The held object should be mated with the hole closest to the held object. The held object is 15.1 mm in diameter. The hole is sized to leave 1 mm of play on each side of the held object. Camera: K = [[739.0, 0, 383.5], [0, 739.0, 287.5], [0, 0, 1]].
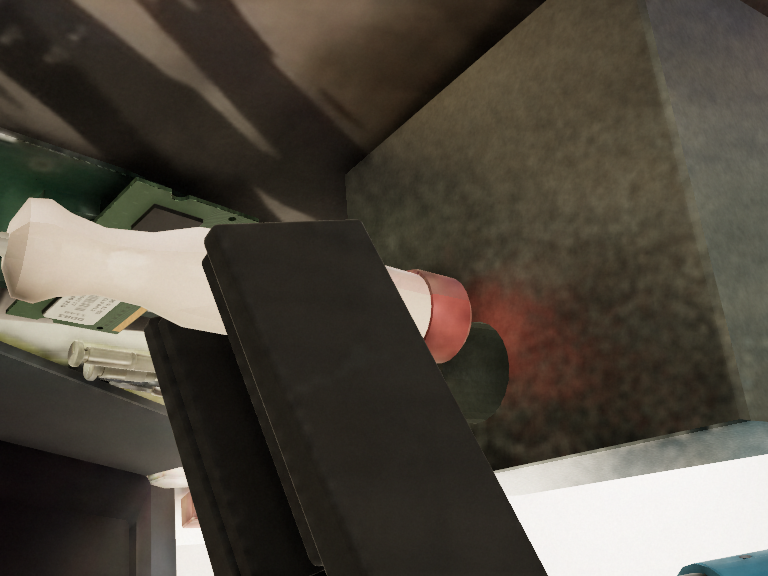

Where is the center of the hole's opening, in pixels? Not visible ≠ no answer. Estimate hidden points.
[473, 372]

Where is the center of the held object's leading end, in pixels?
[448, 321]

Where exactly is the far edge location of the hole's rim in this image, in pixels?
[442, 367]

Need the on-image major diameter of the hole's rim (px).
102 px

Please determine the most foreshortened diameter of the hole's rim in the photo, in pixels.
67 px

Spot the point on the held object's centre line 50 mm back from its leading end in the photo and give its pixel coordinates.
[158, 271]

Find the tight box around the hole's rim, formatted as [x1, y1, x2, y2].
[442, 321, 509, 423]

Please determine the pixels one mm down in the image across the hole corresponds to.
5.9

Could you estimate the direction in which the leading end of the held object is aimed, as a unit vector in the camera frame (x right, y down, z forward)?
[0.83, 0.16, 0.53]

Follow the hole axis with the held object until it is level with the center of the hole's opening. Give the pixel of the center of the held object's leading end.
[466, 323]

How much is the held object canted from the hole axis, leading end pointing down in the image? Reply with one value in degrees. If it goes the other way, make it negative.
+2

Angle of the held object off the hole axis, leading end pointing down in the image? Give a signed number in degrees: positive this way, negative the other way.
+2

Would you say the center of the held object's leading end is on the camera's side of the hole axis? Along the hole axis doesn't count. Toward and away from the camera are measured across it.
No

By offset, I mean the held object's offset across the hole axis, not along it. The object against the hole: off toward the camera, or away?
away

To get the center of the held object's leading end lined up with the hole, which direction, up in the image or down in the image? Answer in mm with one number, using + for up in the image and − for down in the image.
-8.1

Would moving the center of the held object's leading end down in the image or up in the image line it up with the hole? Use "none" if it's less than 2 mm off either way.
Down
